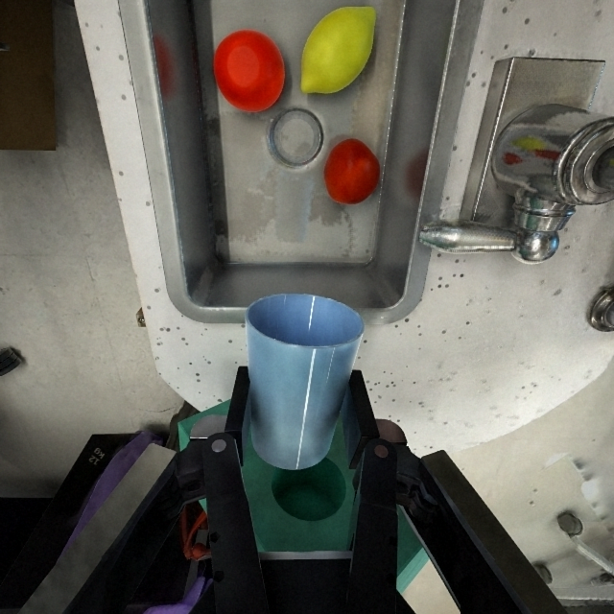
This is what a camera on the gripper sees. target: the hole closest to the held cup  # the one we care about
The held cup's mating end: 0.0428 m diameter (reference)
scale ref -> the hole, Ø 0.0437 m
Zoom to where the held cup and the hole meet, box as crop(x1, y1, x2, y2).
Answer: crop(120, 254, 480, 614)
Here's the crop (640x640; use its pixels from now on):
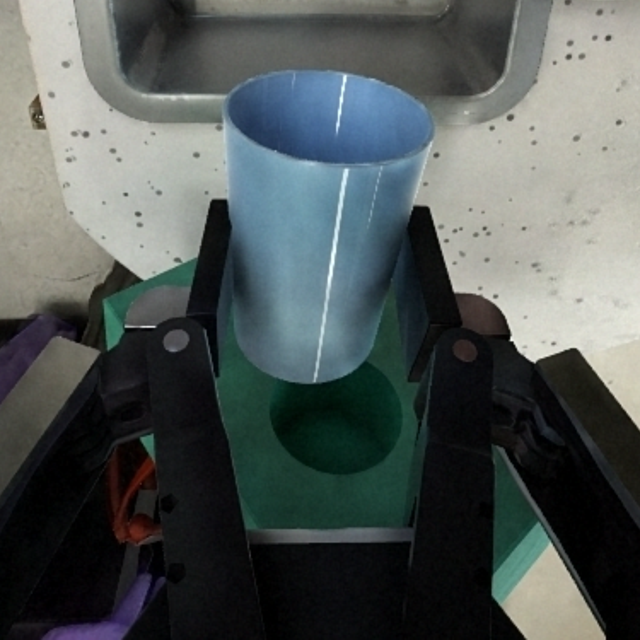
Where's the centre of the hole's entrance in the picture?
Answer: (336, 407)
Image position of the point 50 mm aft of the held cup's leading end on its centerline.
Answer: (322, 170)
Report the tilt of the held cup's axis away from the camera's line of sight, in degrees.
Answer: 45 degrees
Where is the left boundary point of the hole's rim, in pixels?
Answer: (270, 396)
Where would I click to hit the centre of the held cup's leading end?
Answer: (304, 327)
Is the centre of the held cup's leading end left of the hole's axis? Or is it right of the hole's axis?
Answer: left
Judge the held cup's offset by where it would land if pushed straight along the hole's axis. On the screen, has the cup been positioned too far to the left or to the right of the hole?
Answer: It has been positioned too far to the left.
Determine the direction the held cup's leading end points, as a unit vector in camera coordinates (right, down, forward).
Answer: [-0.11, 0.90, 0.41]
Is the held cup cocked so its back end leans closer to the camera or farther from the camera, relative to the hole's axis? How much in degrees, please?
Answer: farther, 4 degrees
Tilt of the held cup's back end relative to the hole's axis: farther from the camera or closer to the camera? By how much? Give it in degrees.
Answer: farther, 4 degrees
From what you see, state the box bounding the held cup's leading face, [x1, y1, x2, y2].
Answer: [233, 279, 374, 386]
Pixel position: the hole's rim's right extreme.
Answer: (402, 419)
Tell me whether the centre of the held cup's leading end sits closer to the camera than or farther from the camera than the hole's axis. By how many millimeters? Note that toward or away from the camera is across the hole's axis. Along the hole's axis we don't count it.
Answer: closer, 13.9 mm
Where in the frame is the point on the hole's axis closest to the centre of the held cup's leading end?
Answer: (355, 297)
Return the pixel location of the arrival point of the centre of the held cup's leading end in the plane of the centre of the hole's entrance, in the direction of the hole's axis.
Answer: (290, 440)
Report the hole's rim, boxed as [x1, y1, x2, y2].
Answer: [269, 352, 402, 474]
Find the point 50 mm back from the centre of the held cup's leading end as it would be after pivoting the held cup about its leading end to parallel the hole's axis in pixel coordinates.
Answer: (323, 178)
